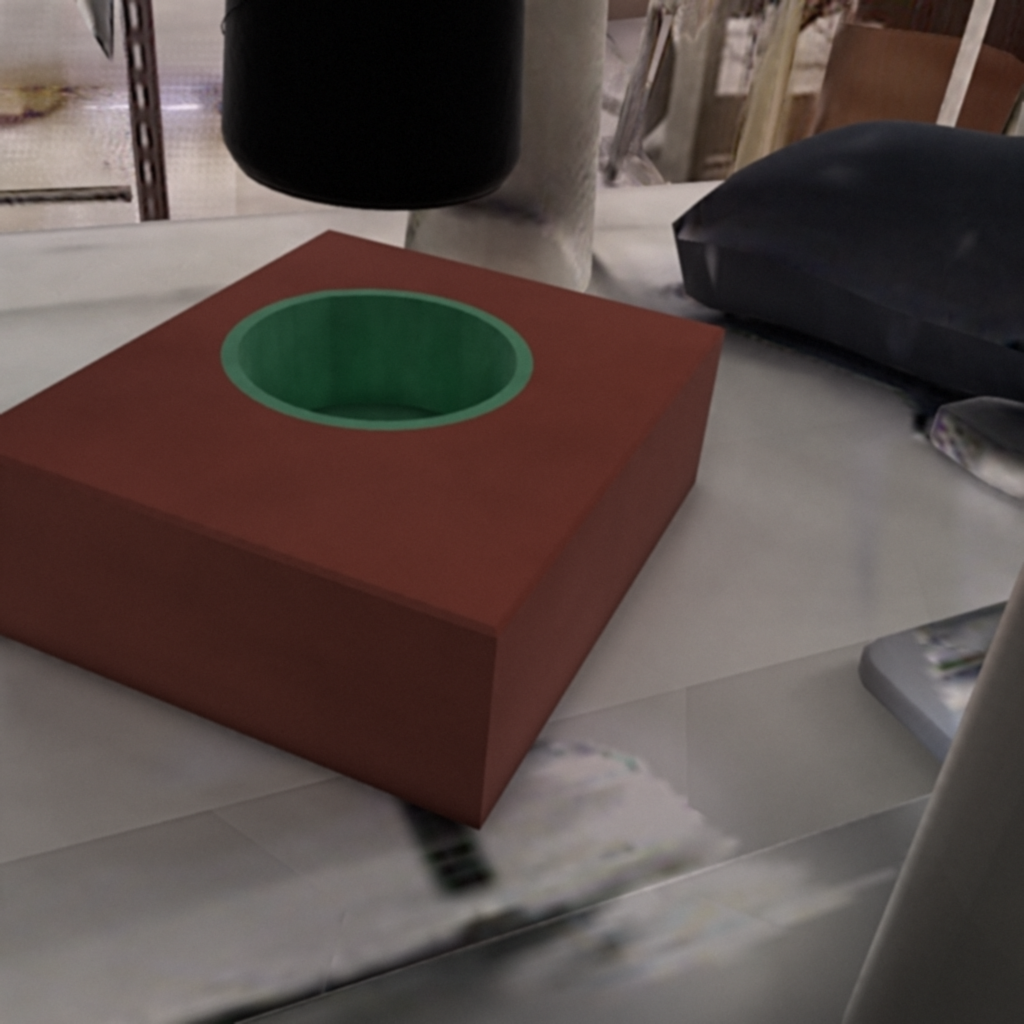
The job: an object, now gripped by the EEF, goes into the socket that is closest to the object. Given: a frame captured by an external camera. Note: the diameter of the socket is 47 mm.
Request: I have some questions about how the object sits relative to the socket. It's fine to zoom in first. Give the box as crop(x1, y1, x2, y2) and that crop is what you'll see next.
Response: crop(130, 0, 740, 610)
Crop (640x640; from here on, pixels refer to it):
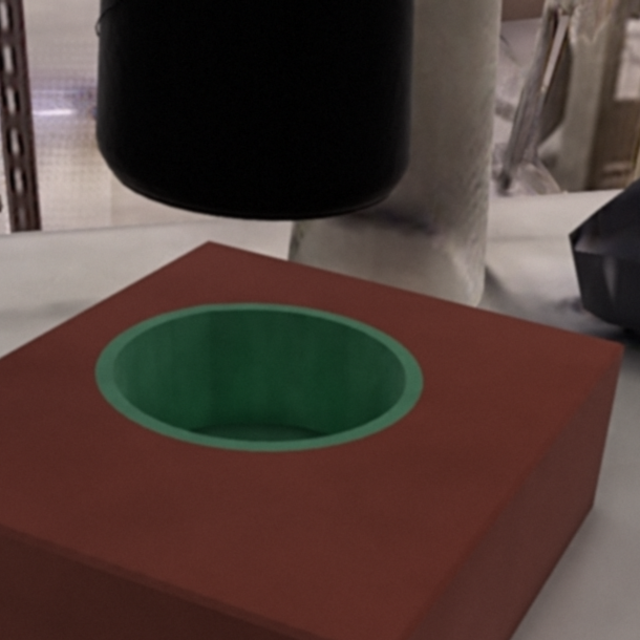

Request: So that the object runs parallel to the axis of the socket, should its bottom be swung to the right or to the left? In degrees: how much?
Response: 1 degree right

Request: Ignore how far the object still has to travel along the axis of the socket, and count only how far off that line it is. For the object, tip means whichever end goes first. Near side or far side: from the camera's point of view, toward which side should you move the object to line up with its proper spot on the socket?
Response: Near side

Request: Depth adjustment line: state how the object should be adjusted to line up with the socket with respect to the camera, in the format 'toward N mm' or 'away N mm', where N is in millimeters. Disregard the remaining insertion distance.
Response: toward 2.2 mm

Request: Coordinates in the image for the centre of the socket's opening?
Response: (261, 368)

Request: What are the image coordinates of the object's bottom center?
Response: (254, 173)

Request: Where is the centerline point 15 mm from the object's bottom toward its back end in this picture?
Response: (257, 68)

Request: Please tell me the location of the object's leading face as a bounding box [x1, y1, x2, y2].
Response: [106, 129, 399, 224]

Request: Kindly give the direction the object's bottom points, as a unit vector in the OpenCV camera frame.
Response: [-0.10, 0.83, 0.55]

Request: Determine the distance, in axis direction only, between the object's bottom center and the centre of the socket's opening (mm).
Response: 31.2

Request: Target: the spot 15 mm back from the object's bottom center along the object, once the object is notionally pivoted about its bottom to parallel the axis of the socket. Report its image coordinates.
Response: (256, 68)

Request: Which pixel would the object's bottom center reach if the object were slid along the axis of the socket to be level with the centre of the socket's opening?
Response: (252, 362)

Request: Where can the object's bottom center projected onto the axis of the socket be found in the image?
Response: (264, 178)
